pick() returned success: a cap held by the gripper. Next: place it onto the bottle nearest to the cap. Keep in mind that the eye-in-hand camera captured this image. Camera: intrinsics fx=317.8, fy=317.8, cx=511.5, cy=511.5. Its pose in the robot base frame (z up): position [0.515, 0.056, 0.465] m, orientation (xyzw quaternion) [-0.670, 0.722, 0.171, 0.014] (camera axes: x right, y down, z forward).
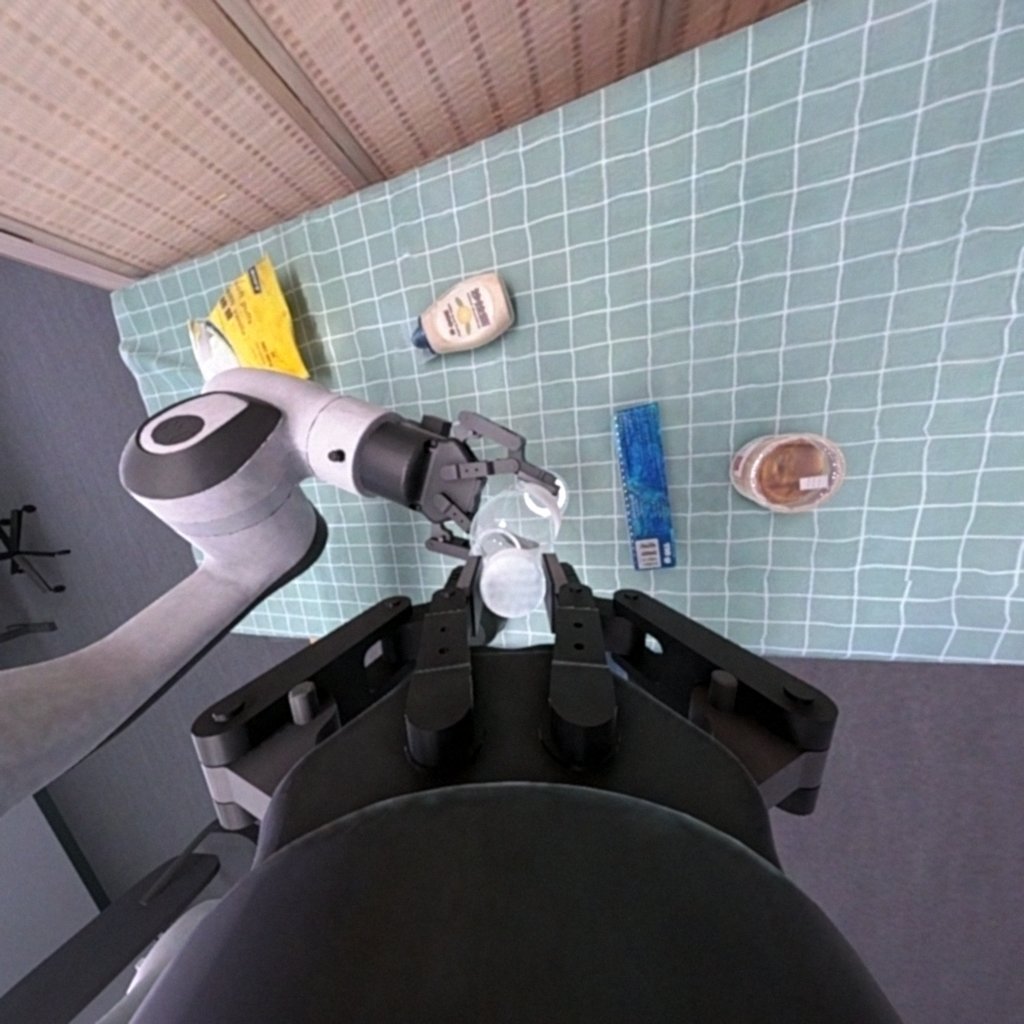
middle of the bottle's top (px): [490, 561]
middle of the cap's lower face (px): [512, 577]
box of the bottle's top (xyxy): [468, 539, 512, 582]
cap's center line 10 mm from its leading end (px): [512, 584]
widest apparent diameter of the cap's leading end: 61 px
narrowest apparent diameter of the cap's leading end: 58 px
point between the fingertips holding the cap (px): [513, 577]
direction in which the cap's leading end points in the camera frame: [-0.01, -0.15, 0.99]
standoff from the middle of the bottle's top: 19.4 mm
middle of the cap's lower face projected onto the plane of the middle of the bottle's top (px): [521, 562]
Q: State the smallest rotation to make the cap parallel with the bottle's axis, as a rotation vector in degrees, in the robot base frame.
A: [-15, -3, 0]
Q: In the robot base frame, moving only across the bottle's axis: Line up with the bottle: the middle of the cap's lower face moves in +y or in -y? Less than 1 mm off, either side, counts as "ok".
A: +y
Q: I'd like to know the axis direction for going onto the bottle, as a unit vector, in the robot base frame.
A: [0.00, 0.00, -1.00]
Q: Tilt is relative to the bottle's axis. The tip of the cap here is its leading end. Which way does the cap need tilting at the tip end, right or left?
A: Right
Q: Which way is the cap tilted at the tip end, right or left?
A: Left
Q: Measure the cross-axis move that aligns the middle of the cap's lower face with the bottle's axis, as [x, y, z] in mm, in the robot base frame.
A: [0.7, 18.2, 0.0]
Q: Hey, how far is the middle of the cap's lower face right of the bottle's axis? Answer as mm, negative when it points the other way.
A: 18.2
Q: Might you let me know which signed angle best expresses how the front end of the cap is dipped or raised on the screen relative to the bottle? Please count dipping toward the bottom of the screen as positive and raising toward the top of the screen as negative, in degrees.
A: +5°
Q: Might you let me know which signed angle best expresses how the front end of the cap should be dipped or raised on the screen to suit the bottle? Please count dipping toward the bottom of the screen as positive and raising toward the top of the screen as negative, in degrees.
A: -5°
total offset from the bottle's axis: 18.2 mm
